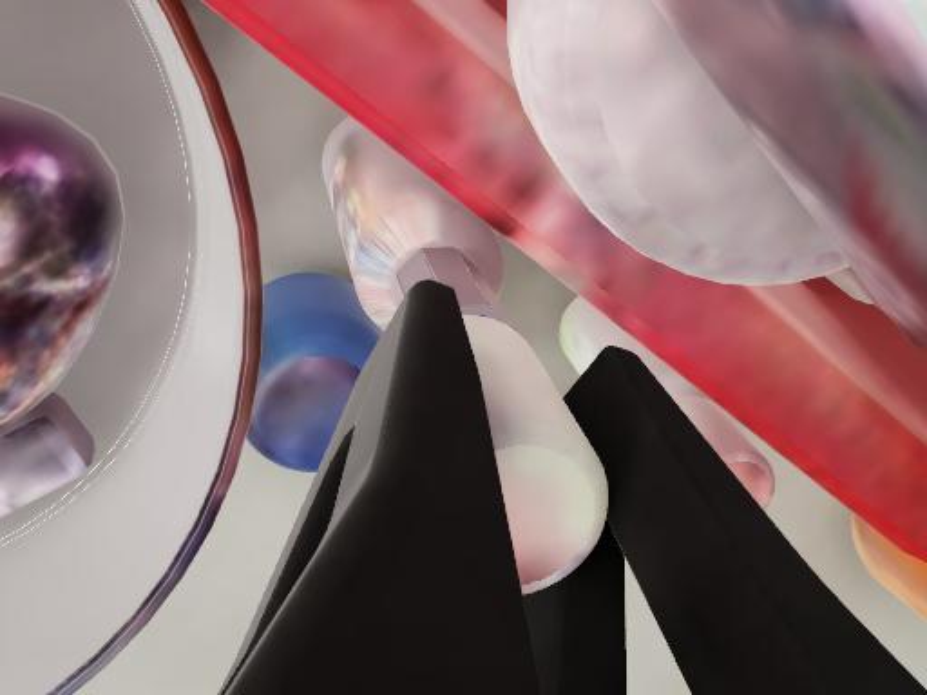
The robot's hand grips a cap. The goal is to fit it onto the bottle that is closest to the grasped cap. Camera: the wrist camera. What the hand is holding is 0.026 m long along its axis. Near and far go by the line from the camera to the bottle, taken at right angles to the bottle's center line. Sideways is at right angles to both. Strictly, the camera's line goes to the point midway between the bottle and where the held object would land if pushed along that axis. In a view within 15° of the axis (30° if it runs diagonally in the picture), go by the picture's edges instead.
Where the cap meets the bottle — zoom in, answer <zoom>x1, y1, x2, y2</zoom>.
<zoom>180, 90, 680, 590</zoom>
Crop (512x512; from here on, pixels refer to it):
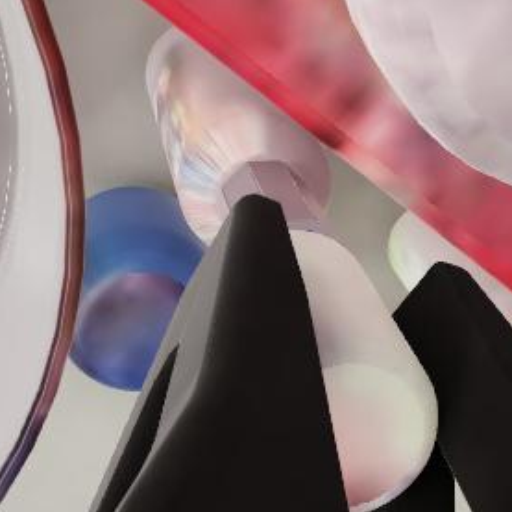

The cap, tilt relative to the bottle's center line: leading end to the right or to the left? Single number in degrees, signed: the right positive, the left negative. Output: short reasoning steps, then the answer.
Leading end at (285, 302)
20 mm back along its center line: (327, 401)
If it were straight, that would be at (328, 402)
The difference has a component of 1.3 px to the left
At about 11.79 px/mm, that's 1.3 / 11.79 = 0.1 mm
Its back end leans asin(0.1 / 20) = 0° that way
=> 0

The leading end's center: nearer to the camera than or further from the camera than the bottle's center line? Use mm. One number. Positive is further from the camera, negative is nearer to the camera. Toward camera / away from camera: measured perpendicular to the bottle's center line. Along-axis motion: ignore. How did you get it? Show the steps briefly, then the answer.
Leading end at (285, 302), bottle at (294, 266)
Gap along the axis ≈ 19.7 mm
Pushed straight on, it lands at (254, 231)
Its miss has a component of 48.2 px nearer to the camera
Scale that way ≈ 7.68 px/mm
Offset = 48.2 / 7.68 = 6.3 mm
=> -6.3

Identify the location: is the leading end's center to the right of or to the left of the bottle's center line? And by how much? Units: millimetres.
2.6 mm left

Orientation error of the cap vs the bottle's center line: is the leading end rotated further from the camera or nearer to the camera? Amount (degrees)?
0°

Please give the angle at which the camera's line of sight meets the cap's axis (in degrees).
27

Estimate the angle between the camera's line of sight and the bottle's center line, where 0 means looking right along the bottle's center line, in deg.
26

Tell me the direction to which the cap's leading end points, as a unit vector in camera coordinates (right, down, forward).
[-0.18, -0.39, 0.90]

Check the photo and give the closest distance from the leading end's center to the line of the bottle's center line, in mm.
6.8
